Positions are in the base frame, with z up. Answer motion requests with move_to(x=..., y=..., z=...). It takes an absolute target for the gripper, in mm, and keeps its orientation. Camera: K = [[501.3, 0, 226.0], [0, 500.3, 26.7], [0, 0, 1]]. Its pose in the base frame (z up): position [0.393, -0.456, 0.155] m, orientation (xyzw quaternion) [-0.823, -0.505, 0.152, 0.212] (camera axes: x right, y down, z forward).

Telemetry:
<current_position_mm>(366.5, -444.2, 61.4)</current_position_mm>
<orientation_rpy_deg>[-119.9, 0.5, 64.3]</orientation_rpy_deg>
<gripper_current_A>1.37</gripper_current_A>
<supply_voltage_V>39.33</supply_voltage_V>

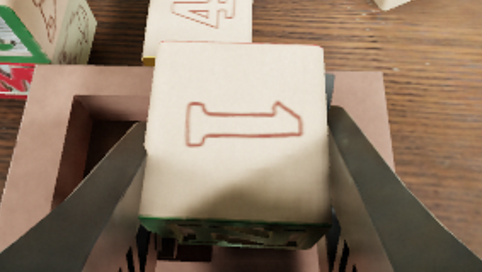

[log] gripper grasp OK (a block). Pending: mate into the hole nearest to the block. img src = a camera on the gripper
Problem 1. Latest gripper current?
1.37 A
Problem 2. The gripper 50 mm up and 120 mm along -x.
move_to(x=246.5, y=-444.2, z=111.4)
